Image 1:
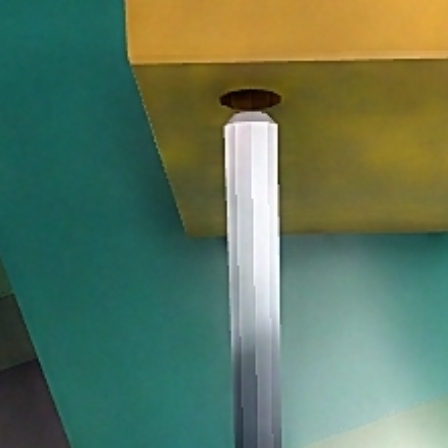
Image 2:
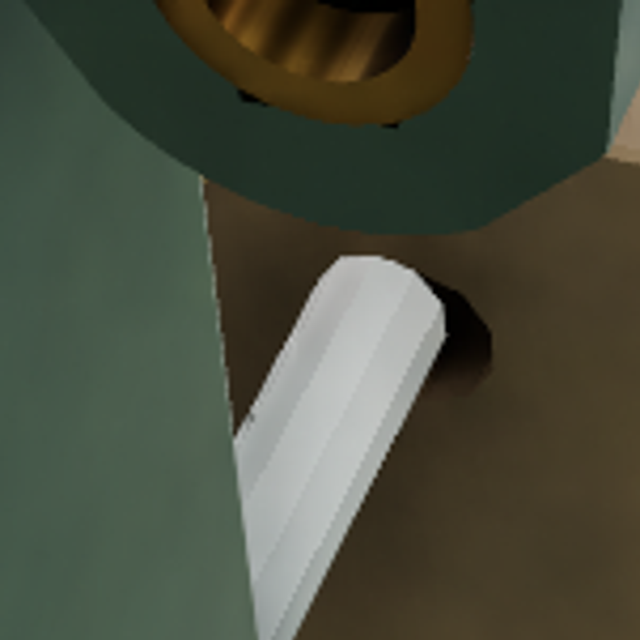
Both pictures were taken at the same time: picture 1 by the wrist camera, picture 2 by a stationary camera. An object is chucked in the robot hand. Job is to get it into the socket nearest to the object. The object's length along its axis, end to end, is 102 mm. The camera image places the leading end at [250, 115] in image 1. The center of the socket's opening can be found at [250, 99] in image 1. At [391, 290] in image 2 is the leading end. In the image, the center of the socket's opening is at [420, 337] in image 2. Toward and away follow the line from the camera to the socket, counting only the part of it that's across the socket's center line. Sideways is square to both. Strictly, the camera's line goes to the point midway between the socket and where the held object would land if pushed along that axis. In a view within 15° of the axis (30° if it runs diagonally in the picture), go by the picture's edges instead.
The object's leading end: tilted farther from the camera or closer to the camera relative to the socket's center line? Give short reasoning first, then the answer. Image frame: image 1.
If it were straight, the object would be seen about 74° from end-on
It's seen about 81° from end-on
Its back end leans 81 - 74 = 7° farther from the camera, so its leading end points closer to the camera
=> closer
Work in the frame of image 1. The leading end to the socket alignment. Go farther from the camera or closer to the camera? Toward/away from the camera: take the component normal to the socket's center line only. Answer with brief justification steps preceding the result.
Image 1: leading end at [250, 115], socket at [250, 99]
Image 2: leading end at [391, 290], socket at [420, 337]
Let g be the gap along the axis, d the offset away from image 1's camera, and s the offset to the right in image 1
s ≈ 0.0 mm
In image 1 it looks 1.3 mm out along the axis: 0.96 g + 0.28 d = 1.3
In image 2 it looks -2.0 mm across the axis (right is positive): 0.46 d + 0.89 s = -2.0
Solving: g = 2.6 mm, d = -4.3 mm
=> farther
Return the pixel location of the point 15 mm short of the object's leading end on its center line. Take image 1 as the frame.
[254, 281]
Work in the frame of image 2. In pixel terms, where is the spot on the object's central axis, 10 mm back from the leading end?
[301, 464]
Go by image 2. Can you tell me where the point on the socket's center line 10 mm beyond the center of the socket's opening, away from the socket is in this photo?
[330, 487]
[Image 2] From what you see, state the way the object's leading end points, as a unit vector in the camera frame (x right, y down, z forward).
[0.34, -0.79, 0.51]
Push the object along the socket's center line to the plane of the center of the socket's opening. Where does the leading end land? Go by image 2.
[414, 252]
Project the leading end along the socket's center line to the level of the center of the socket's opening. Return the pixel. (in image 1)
[249, 85]
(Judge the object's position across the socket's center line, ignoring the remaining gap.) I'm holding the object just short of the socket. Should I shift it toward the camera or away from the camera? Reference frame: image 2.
I should shift it away from the camera.
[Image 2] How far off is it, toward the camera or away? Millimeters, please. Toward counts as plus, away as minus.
+3.7 mm
